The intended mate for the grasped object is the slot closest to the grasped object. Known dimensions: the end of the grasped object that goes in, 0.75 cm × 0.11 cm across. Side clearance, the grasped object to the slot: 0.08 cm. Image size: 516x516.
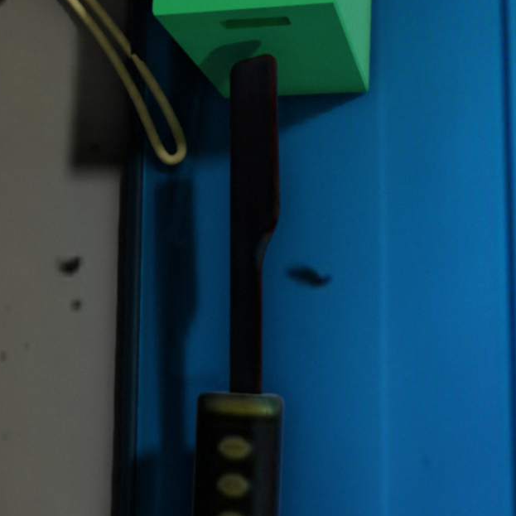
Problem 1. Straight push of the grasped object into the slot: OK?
No. Swing the grasped object's back end 3° towards the camera, pivoting on its leading end. Turn it 3° clockwise, as seen from its back end. Shift the grasped object 2.2 mm towards the camera. Then slide it straight in.
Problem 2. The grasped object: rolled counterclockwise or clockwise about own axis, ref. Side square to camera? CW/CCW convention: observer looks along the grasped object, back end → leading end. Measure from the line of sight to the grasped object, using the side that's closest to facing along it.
Counterclockwise
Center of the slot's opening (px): (255, 22)
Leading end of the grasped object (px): (255, 55)
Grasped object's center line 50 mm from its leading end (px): (240, 437)
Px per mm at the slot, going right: 7.7
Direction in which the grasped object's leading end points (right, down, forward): [0.04, -1.00, 0.06]
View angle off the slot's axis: 66°
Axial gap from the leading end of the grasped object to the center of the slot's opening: 3.5 mm
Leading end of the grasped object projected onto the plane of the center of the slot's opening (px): (256, 29)
